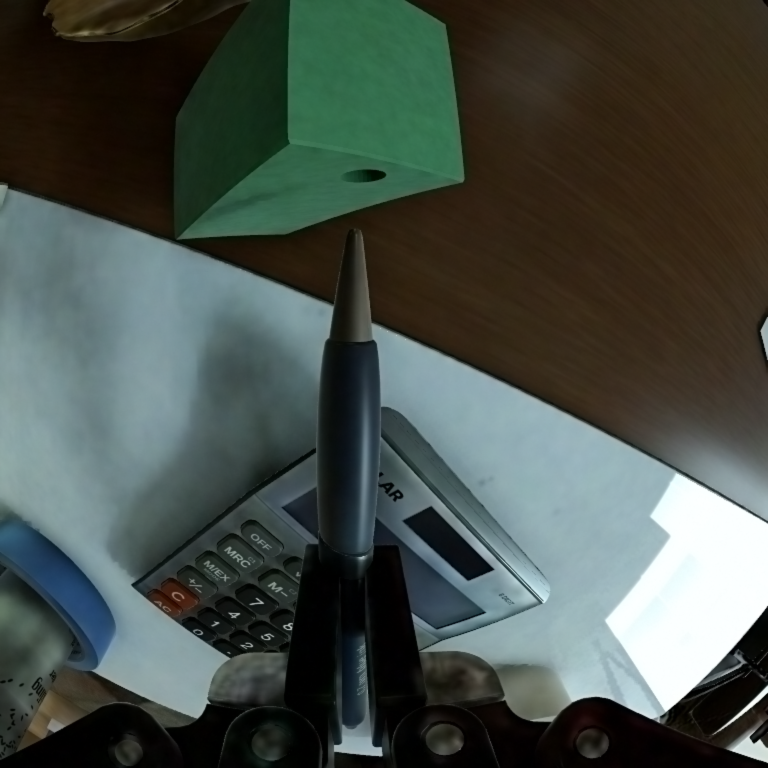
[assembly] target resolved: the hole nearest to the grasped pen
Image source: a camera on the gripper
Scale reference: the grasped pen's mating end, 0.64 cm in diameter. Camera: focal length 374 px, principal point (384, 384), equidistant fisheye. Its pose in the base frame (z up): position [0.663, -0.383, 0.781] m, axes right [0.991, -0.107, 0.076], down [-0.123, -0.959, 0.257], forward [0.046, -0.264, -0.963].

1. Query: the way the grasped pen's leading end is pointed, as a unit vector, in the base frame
[0.16, 0.99, 0.01]
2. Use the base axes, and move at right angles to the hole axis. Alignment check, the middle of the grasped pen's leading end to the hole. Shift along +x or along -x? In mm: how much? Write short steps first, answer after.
Move right ≈ 1.7 mm, along [1.00, -0.05, 0.02]
Move to the far side ≈ 2.6 mm, along [0.02, 0.00, -1.00]
x: 1.7 × 1.0 + 2.6 × 0.02 = 1.8 mm
Answer: 1.8 mm +x
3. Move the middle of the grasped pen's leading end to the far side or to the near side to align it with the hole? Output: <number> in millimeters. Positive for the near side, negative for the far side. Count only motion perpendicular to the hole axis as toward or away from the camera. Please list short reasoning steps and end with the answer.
Leading end at (354, 228), hole at (363, 176)
Gap along the axis ≈ 8.8 mm
Pushed straight in, it lands at (351, 172)
Its miss has a component of 4.9 px to the near side
Scale that way ≈ 1.85 px/mm
Offset = 4.9 / 1.85 = 2.6 mm
Answer: -2.6
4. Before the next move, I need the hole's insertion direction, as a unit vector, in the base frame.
[0.05, 1.00, 0.00]
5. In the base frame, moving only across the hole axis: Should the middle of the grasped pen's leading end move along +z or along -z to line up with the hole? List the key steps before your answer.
Move right ≈ 1.7 mm, along [1.00, -0.05, 0.02]
Move to the far side ≈ 2.6 mm, along [0.02, 0.00, -1.00]
z: 1.7 × 0.02 + 2.6 × -1.0 = -2.6 mm
Answer: -z
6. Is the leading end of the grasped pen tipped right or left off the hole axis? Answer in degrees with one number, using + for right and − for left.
7
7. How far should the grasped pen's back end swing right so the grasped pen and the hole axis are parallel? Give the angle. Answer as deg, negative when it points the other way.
7
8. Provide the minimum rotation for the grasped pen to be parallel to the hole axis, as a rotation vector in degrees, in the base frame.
[-1, 0, 7]
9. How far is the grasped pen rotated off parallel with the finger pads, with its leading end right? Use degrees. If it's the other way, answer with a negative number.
1
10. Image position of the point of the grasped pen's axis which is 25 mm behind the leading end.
(347, 392)
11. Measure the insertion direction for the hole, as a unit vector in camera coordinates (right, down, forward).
[-0.06, -0.96, -0.26]
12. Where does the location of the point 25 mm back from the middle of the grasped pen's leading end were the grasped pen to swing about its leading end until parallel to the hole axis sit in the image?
(366, 392)
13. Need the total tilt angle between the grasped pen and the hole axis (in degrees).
7
